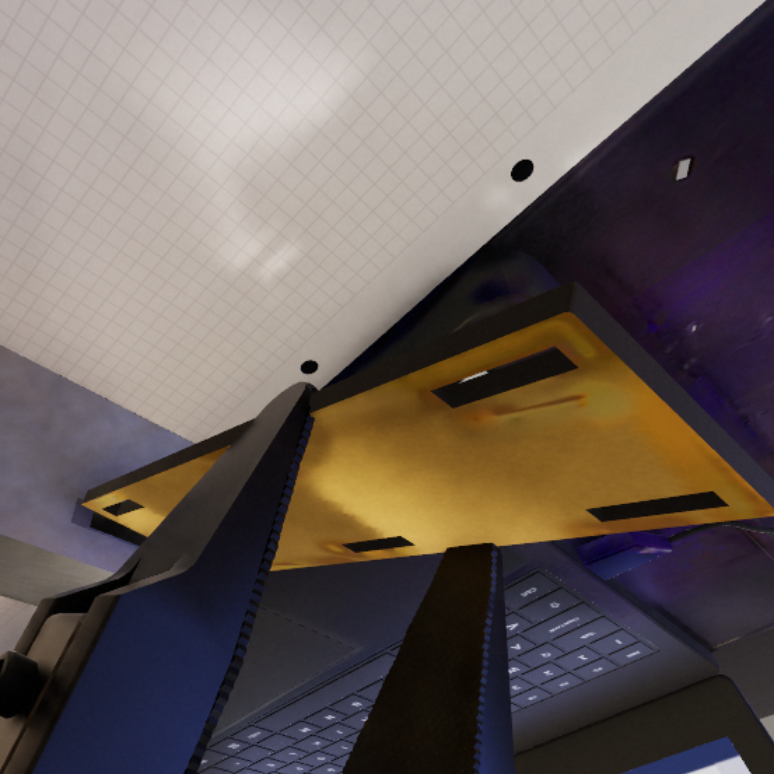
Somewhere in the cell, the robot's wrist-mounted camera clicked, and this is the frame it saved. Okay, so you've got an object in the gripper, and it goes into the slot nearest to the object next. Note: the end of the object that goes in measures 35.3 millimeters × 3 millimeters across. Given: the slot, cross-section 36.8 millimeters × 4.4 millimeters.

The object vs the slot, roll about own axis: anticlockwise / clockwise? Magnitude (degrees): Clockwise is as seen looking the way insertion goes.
6° clockwise
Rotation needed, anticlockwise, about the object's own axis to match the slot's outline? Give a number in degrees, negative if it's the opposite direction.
6
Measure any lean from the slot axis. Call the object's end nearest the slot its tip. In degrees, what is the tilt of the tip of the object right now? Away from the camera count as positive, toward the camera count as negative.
+7°
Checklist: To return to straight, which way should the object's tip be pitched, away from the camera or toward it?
The tip should be pitched 7° toward the camera.
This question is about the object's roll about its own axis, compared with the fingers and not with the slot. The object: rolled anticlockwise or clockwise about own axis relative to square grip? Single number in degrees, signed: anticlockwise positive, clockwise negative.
5
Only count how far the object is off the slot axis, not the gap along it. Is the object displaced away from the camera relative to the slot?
No
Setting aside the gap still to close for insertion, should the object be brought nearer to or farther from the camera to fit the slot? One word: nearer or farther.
farther
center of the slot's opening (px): [166, 545]
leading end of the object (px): [159, 535]
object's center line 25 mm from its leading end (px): [223, 520]
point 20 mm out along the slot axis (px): [223, 533]
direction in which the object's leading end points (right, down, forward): [-0.56, 0.15, 0.81]
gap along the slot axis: 5.7 mm
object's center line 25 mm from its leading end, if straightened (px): [236, 517]
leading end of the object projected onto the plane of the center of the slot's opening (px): [145, 539]
